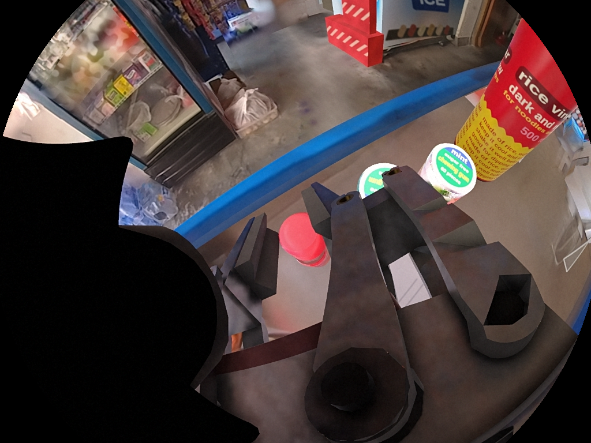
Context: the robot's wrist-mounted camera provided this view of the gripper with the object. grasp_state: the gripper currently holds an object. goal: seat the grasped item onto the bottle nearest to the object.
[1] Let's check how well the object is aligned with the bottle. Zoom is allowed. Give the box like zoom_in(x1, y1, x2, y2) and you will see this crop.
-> zoom_in(250, 200, 350, 300)
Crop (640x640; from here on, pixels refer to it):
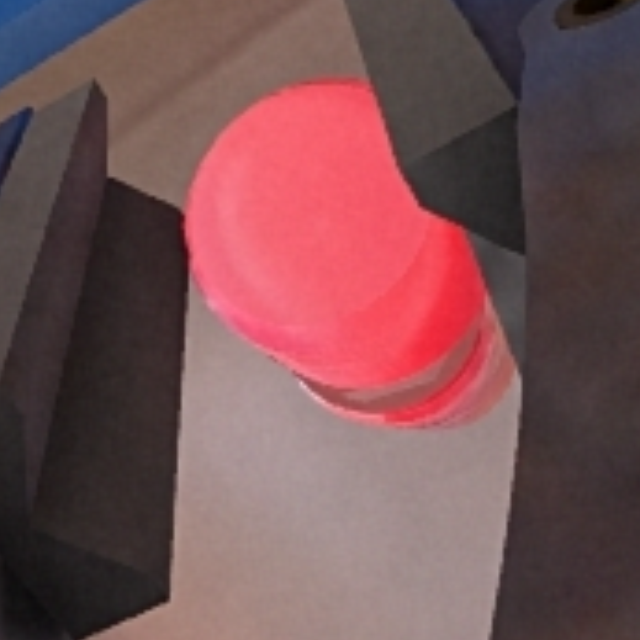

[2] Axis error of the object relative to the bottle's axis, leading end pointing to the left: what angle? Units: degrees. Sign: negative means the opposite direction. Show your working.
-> Leading end at [365, 259]
20 mm back along its center line: [306, 199]
If it were straight, that would be at [331, 229]
The difference has a component of 25.8 px to the left
At about 10.24 px/mm, that's 25.8 / 10.24 = 2.5 mm
Its rear end leans asin(2.5 / 20) = 7° that way, so its leading end points to the right
So: -7

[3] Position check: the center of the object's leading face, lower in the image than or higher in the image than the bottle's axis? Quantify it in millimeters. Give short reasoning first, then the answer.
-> Leading end at [365, 259], bottle at [350, 289]
Gap along the axis ≈ 3.1 mm
Pushed straight on, it lands at [370, 263]
Its miss has a component of 25.0 px toward the top of the picture
Scale that way ≈ 8.85 px/mm
Offset = 25.0 / 8.85 = 2.8 mm
So: higher, 2.8 mm

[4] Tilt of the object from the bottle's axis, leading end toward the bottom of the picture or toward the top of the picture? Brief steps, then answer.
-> Leading end at [365, 259]
20 mm back along its center line: [306, 199]
If it were straight, that would be at [331, 229]
The difference has a component of 32.3 px toward the top of the picture
At about 10.26 px/mm, that's 32.3 / 10.26 = 3.1 mm
Its rear end leans asin(3.1 / 20) = 9° that way, so its leading end points toward the bottom of the picture
So: down

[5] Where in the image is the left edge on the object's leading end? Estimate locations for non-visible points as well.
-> [242, 268]

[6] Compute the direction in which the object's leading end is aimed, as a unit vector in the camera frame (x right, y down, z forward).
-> [0.33, 0.37, 0.87]

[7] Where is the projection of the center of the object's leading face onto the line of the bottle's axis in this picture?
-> [345, 286]
